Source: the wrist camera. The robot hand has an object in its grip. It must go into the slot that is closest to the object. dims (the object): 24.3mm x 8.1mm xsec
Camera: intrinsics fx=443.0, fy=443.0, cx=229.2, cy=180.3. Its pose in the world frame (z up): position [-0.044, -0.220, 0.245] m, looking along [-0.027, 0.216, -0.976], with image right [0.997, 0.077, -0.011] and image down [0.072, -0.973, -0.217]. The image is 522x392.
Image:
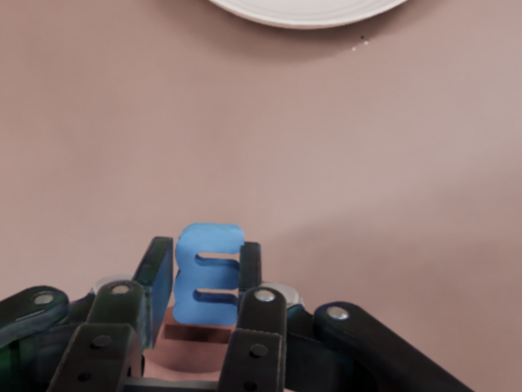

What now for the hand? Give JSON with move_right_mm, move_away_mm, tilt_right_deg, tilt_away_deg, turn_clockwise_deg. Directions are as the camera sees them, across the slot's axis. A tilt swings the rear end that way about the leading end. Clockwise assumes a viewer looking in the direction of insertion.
{"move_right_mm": -3.0, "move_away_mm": 1.6, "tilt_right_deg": 0, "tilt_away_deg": -1, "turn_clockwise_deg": 2}

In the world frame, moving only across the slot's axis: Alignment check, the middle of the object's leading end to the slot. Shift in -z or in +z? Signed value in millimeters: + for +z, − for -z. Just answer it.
-1.2

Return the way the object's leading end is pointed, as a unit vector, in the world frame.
[-0.01, -0.91, -0.41]

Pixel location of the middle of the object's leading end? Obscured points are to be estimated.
(205, 319)

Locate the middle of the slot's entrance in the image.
(196, 334)

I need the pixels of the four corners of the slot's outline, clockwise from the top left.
(164, 324), (231, 329), (230, 344), (160, 338)

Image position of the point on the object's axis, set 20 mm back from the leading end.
(208, 269)

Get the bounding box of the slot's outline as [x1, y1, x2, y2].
[160, 324, 231, 344]

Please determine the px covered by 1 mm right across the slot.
2.6

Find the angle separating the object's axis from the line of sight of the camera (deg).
61

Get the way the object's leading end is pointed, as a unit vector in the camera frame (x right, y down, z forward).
[-0.07, 0.98, 0.21]

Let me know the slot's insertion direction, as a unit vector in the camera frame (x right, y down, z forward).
[-0.06, 0.97, 0.23]

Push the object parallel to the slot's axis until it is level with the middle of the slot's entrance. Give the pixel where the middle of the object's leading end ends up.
(204, 336)
